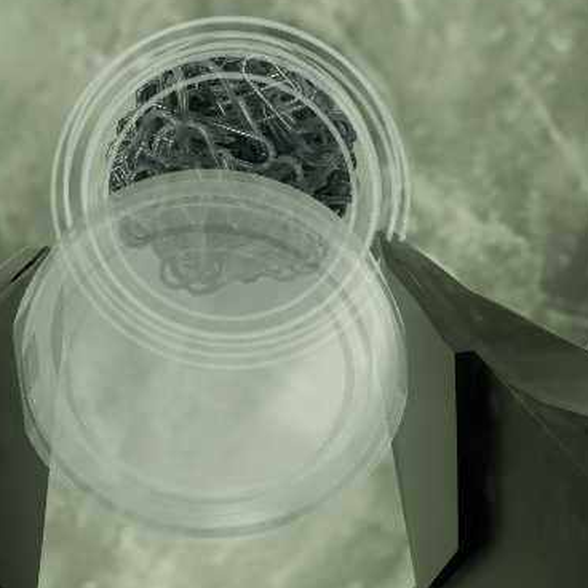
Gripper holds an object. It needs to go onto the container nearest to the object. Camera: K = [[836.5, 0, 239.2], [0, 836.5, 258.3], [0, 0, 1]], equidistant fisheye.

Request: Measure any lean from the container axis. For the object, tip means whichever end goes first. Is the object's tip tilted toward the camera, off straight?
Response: Yes.
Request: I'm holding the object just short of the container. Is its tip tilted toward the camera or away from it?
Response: Toward the camera.
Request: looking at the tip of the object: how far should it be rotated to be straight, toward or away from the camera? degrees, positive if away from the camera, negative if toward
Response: +3°
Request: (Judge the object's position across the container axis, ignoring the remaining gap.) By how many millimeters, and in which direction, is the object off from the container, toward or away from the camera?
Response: 21.8 mm away from the camera
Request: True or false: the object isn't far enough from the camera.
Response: False
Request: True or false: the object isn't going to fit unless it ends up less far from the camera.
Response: True
